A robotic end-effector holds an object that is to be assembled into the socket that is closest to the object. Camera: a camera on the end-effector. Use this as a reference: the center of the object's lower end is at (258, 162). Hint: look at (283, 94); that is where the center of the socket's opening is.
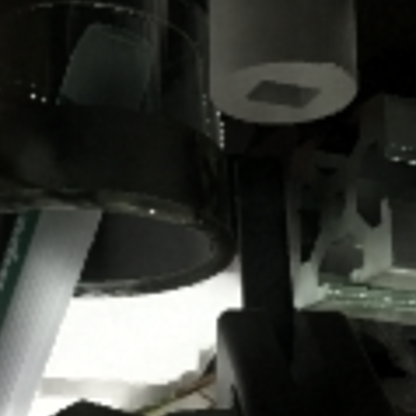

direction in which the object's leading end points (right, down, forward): [0.03, -0.86, 0.50]
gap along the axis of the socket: 13.7 mm
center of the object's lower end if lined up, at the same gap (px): (285, 169)
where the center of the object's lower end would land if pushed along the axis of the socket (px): (257, 85)
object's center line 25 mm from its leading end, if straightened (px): (261, 310)
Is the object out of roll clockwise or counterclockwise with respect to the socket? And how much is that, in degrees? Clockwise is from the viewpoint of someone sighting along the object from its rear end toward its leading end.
Hard to tell from this view: probably between 3° counterclockwise and 38° counterclockwise. A closer look or another angle would help.
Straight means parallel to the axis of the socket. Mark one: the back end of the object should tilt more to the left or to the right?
left
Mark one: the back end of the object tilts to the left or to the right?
right
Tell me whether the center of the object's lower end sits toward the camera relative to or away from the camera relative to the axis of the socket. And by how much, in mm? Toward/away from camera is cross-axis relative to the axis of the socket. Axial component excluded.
toward, 3.9 mm
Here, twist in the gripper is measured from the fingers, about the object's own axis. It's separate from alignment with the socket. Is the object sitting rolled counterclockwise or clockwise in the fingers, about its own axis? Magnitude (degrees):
Can't tell exactly from this view: probably between 20° clockwise and 15° counterclockwise. A closer look or another angle would help.
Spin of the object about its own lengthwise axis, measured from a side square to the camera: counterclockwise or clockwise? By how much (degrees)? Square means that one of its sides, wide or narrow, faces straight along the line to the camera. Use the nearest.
Unclear from this view: probably between 35° clockwise and 1° counterclockwise. A closer look or another angle would help.
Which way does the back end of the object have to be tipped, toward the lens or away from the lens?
Away from the lens
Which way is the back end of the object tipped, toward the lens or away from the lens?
Toward the lens
